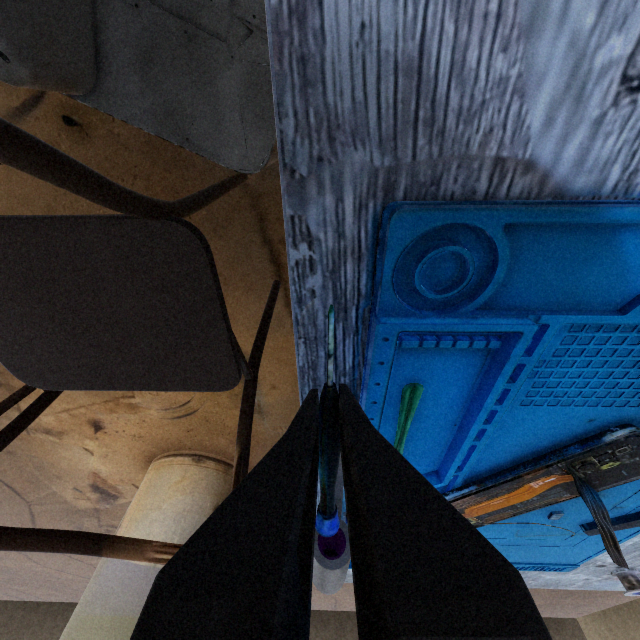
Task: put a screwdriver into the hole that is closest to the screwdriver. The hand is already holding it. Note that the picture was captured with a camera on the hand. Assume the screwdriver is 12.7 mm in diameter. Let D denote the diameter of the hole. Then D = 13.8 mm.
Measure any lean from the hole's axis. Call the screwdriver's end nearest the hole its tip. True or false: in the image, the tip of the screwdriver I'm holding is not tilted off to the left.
True
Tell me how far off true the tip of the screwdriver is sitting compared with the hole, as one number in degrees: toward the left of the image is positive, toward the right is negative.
-3°
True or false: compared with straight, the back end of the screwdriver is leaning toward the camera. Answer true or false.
false
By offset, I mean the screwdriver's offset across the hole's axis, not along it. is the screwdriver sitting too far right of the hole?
no
